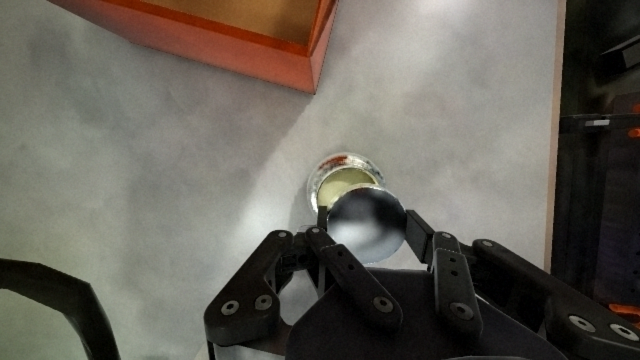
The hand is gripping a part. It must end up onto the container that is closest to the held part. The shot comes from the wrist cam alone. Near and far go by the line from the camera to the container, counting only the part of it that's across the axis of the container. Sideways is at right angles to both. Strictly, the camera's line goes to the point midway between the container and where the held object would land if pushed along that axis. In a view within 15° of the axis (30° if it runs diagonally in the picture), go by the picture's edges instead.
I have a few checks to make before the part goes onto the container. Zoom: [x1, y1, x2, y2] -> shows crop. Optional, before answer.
[270, 100, 440, 270]
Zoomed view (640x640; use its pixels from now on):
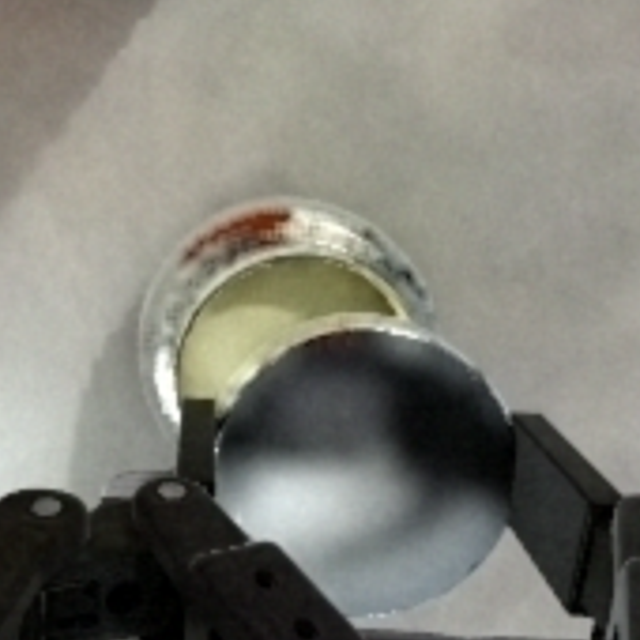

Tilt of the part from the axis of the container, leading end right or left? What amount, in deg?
1° right

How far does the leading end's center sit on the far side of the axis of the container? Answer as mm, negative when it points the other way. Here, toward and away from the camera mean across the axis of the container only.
16.3

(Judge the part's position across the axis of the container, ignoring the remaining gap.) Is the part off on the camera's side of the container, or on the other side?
the other side

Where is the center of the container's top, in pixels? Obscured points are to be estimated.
(301, 380)

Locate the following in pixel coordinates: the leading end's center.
(352, 454)

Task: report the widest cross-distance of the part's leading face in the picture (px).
292

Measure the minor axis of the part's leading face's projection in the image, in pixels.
272

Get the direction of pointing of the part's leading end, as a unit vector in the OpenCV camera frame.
[0.03, -0.18, 0.98]

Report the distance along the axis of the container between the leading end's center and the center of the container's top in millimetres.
Unclear from this far: roughly 6 to 25 mm. A closer look would settle it.

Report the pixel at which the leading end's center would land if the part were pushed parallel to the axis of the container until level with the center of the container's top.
(342, 435)
